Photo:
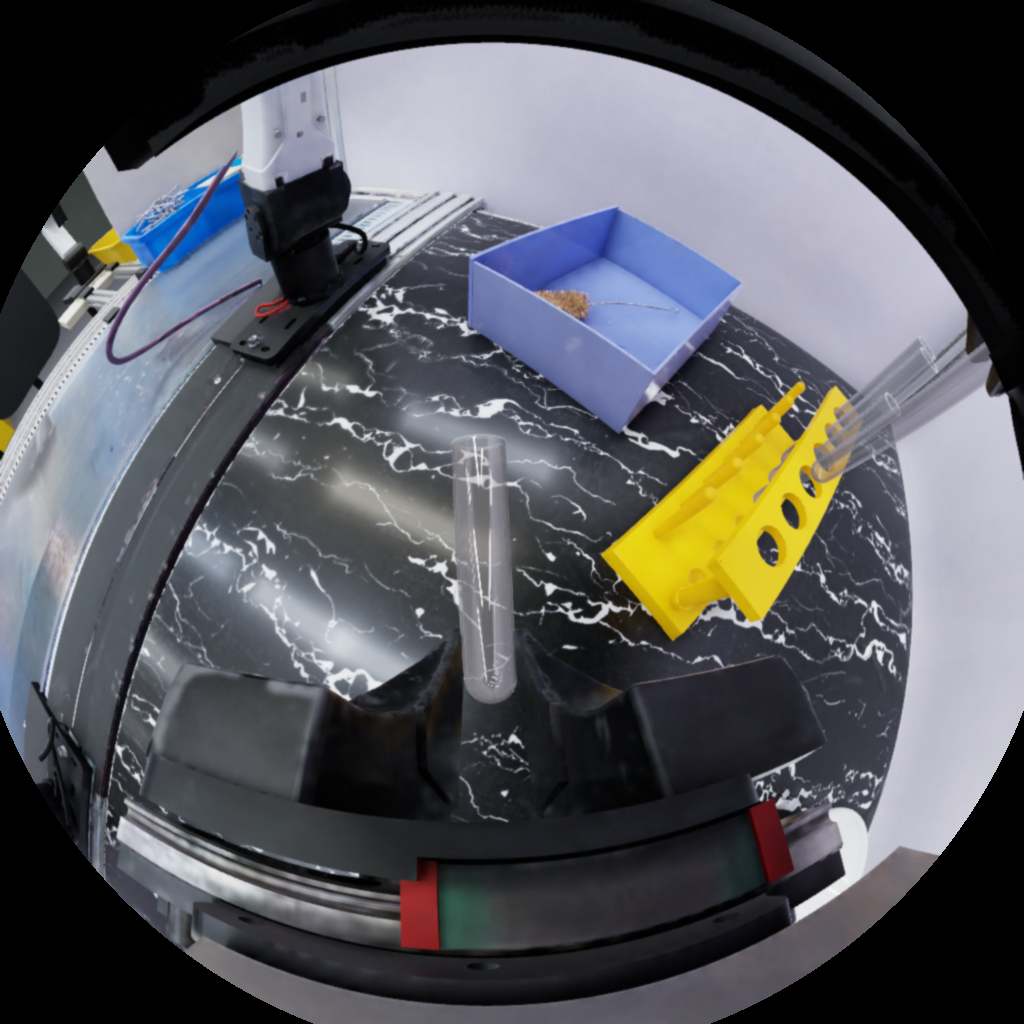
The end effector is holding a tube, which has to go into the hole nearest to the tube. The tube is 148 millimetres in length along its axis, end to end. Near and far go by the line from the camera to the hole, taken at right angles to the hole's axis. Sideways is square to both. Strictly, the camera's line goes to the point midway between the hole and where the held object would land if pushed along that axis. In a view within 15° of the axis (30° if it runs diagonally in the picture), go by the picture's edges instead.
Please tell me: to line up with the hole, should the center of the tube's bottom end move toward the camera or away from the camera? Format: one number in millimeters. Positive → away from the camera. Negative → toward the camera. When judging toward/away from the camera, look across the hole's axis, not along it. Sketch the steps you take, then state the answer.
Leading end at [813, 475], hole at [811, 481]
Gap along the axis ≈ 1.7 mm
Pushed straight in, it lands at [811, 476]
Its miss has a component of 2.4 px away from the camera
Scale that way ≈ 0.83 px/mm
Offset = 2.4 / 0.83 = 2.9 mm
Final answer: -2.9
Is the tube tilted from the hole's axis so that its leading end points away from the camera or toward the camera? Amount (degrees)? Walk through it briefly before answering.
If it were straight, the tube would be seen about 57° from end-on
It's seen about 60° from end-on
Its back end leans 60 - 57 = 3° away from the camera, so its leading end points toward the camera
Final answer: toward, 3 degrees
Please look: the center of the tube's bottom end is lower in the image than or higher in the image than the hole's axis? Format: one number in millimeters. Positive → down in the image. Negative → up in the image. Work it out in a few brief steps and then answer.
Leading end at [813, 475], hole at [811, 481]
Gap along the axis ≈ 1.7 mm
Pushed straight in, it lands at [811, 476]
Its miss has a component of 3.6 px up in the image
Scale that way ≈ 1.61 px/mm
Offset = 3.6 / 1.61 = 2.2 mm
Final answer: -2.2
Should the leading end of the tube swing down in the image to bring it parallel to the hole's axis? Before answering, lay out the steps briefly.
Leading end at [813, 475]
50 mm back along its center line: [874, 439]
If it were straight, that would be at [870, 435]
The difference has a component of 5.8 px down in the image
At about 1.86 px/mm, that's 5.8 / 1.86 = 3.1 mm
Its back end leans asin(3.1 / 50) = 4° that way, so its leading end points up in the image
Final answer: yes
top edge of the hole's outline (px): [802, 465]
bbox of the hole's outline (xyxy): [799, 465, 822, 498]
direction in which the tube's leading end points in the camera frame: [-0.16, 0.32, 0.93]
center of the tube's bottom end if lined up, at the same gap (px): [813, 480]
